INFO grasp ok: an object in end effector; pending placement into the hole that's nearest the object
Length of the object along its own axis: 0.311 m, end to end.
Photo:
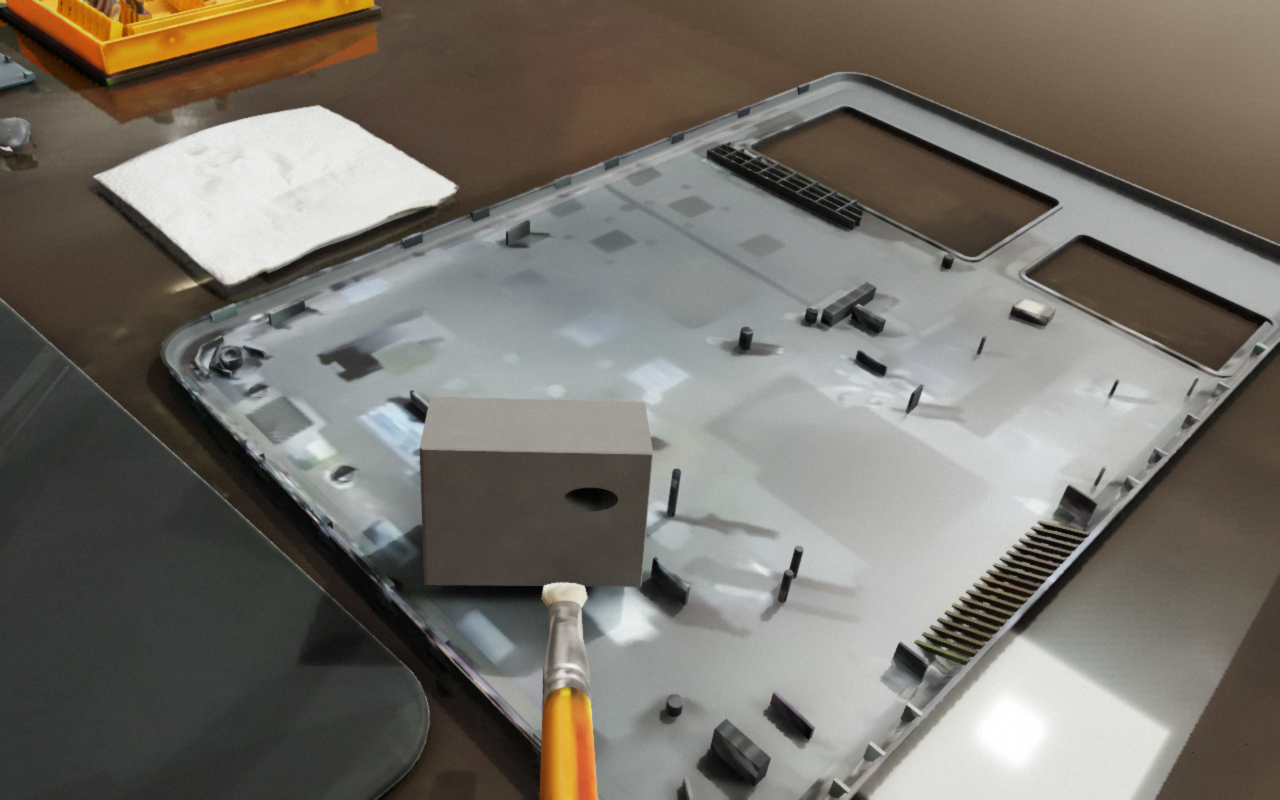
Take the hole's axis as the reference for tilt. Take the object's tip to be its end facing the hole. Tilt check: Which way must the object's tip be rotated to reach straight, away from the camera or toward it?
The tip must be rotated 8° toward the camera.
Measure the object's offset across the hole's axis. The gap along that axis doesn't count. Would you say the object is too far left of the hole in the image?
Yes
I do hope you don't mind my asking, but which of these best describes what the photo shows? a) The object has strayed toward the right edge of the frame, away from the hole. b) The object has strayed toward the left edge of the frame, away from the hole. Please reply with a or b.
b
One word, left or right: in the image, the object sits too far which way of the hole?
left
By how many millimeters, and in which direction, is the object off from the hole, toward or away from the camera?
4.8 mm away from the camera
